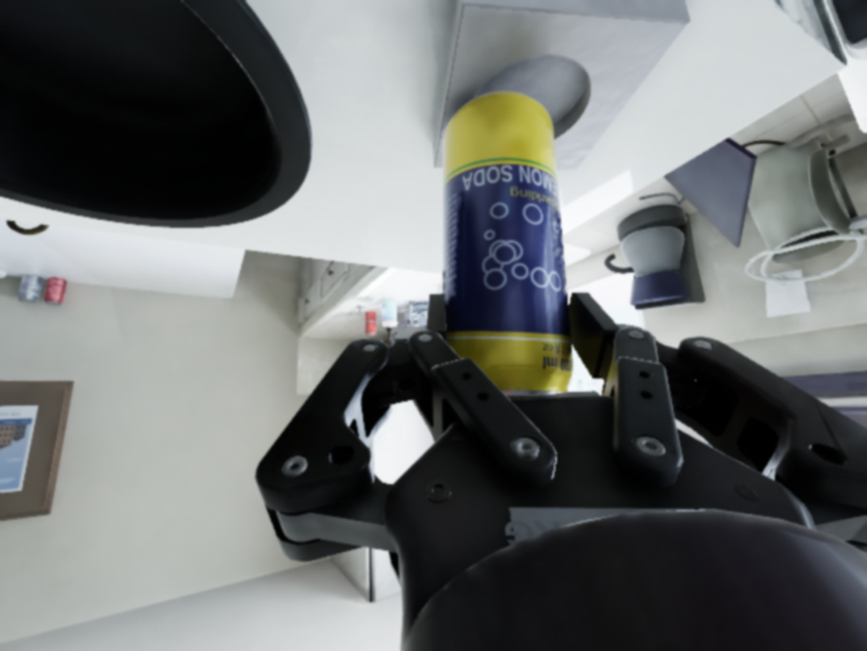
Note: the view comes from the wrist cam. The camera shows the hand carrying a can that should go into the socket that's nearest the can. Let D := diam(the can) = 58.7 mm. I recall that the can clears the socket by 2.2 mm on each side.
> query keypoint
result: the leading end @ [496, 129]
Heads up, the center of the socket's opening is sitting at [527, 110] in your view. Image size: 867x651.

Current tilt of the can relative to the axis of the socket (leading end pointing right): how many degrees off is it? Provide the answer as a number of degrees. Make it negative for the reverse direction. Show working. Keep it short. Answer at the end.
Leading end at [496, 129]
50 mm back along its center line: [499, 210]
If it were straight, that would be at [505, 211]
The difference has a component of 5.4 px left
At about 1.98 px/mm, that's 5.4 / 1.98 = 2.7 mm
Its rear end leans asin(2.7 / 50) = 3° that way, so its leading end points right
Answer: 3
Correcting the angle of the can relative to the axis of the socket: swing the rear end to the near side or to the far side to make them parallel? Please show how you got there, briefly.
If it were straight, the can would be seen about 50° from end-on
It's seen about 48° from end-on
Its rear end leans 50 - 48 = 2° to the near side, so its leading end points to the far side
Answer: far side
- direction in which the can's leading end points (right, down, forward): [0.01, -0.97, 0.24]
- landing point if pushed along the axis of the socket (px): [495, 122]
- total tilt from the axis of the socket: 4 degrees
